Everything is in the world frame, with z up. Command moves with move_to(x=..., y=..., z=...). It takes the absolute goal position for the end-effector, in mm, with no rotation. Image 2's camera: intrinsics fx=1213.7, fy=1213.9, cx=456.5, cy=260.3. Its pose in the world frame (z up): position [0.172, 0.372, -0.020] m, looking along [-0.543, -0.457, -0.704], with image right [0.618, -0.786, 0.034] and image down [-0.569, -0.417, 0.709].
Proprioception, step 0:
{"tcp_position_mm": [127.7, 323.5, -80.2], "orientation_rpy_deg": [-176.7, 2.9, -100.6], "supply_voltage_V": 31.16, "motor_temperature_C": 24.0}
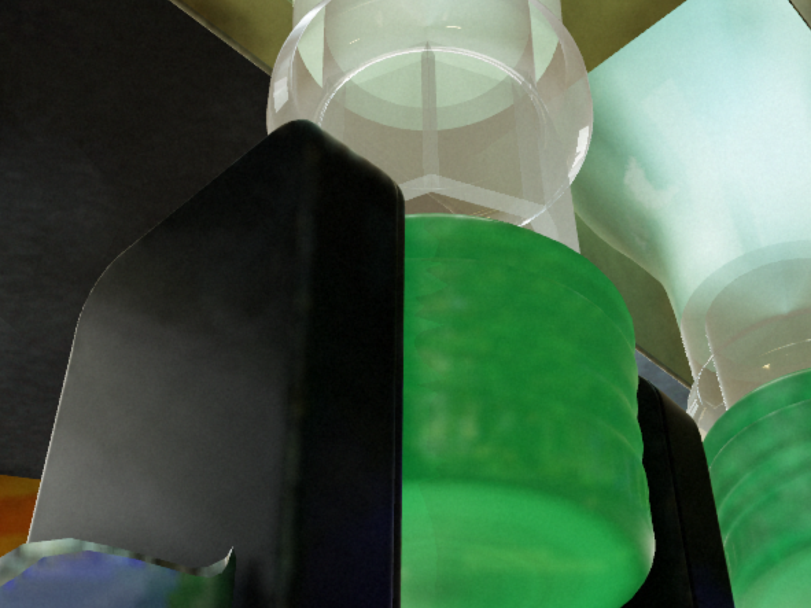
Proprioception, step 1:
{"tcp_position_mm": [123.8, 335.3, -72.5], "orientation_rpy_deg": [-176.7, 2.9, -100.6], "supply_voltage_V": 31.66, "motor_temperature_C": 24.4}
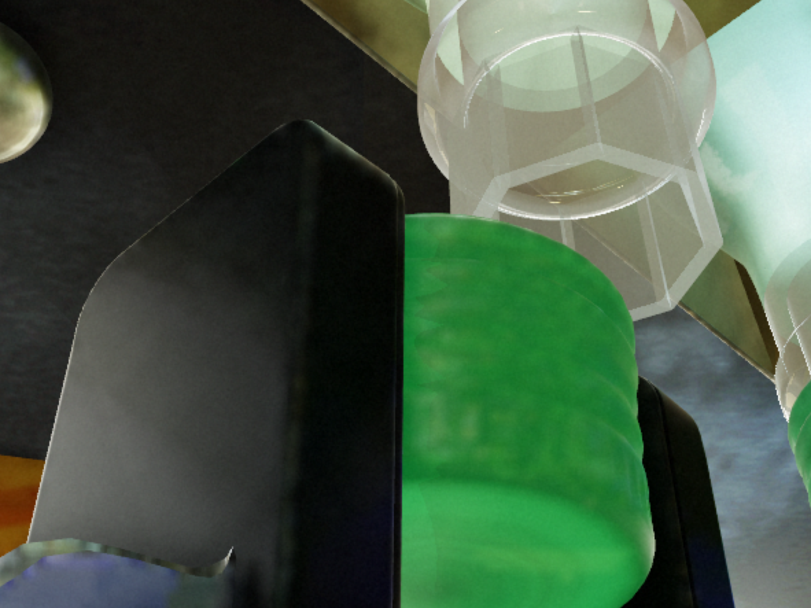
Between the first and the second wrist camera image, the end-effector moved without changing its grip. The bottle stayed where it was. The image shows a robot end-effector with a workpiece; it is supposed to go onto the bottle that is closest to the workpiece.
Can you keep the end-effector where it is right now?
move_to(x=123.8, y=335.3, z=-72.5)

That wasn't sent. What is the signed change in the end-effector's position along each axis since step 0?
[-3.9, 11.8, 7.7]
